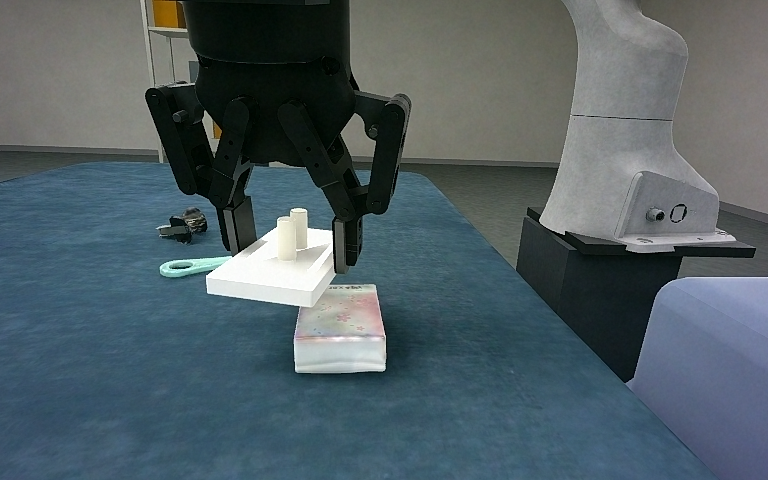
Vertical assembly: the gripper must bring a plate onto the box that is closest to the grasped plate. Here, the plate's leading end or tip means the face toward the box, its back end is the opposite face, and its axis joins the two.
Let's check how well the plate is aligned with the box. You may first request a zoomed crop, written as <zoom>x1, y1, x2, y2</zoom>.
<zoom>170, 130, 460, 420</zoom>
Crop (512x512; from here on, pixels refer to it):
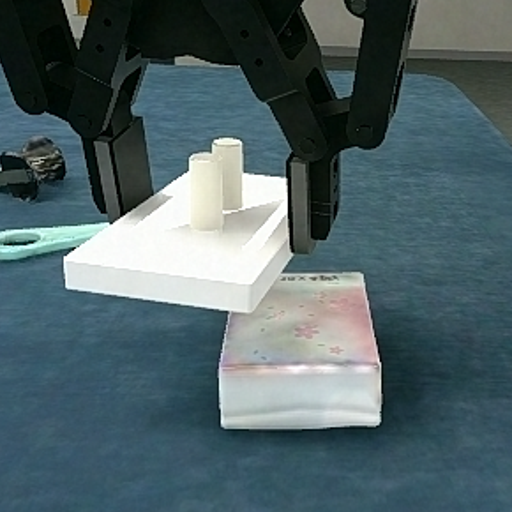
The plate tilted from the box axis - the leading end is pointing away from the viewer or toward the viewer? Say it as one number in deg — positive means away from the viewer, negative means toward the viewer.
1
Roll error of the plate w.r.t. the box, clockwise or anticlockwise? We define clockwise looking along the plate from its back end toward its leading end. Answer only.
clockwise
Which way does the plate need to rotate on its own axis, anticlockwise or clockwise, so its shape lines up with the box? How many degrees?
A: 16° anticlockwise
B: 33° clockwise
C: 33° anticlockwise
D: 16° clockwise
A
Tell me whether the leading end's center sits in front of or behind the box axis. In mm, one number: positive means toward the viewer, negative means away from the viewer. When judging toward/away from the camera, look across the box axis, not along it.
-9
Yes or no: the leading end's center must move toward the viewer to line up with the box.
yes
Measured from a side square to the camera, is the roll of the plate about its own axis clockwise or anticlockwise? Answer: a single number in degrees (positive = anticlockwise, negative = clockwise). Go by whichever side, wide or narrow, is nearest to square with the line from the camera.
-21
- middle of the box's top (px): (299, 312)
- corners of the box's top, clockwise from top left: (233, 270), (362, 270), (381, 365), (215, 367)
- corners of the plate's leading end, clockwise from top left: (63, 289), (193, 190), (329, 205), (251, 314)
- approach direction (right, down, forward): [-0.04, 0.95, 0.31]
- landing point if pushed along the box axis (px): (218, 303)
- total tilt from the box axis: 1°
